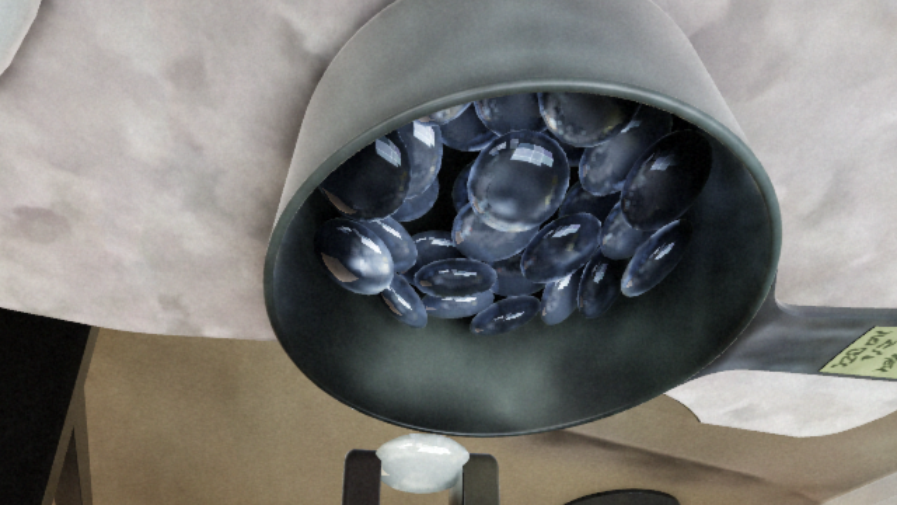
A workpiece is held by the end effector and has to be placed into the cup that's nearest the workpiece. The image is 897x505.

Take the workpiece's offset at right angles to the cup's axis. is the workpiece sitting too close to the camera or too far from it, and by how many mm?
too far from the camera, 8.9 mm
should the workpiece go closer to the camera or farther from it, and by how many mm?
closer to the camera, 8.9 mm
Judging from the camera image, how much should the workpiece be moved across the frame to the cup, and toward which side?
17.3 mm toward the right
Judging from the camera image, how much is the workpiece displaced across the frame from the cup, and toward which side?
17.3 mm toward the left
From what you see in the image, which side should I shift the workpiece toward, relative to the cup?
The right
